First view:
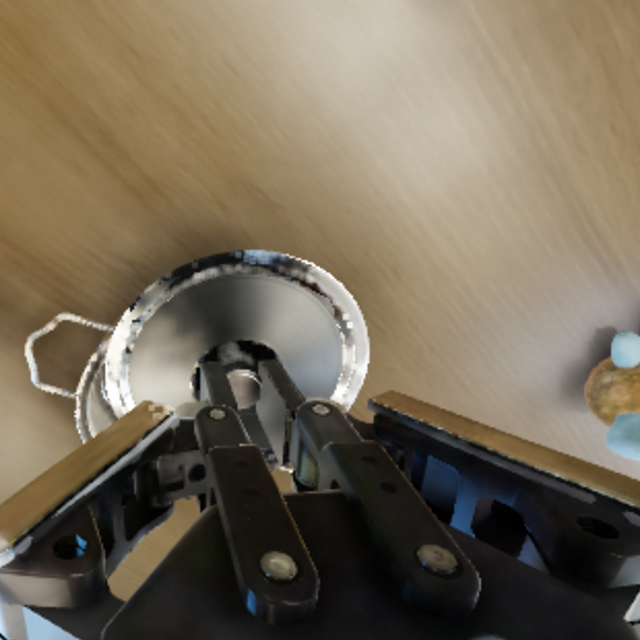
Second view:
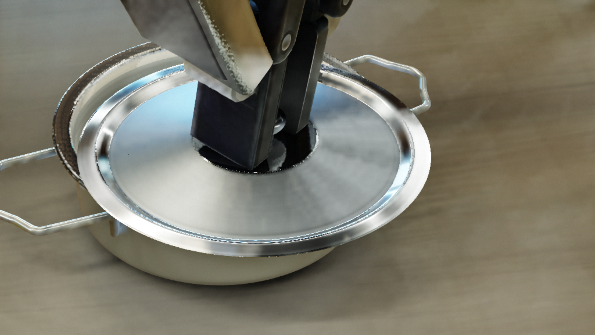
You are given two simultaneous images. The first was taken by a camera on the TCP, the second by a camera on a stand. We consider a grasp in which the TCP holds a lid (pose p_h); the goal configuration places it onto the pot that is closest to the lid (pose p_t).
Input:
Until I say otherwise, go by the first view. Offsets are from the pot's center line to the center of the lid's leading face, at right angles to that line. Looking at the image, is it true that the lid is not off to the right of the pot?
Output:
No
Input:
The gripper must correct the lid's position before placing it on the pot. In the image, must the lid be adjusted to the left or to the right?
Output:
To the left
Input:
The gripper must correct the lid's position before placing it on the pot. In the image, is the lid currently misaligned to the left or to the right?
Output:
To the right
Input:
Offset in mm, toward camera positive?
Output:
17.5 mm
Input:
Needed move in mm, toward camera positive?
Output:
-17.5 mm
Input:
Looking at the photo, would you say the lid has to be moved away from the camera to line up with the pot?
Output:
Yes
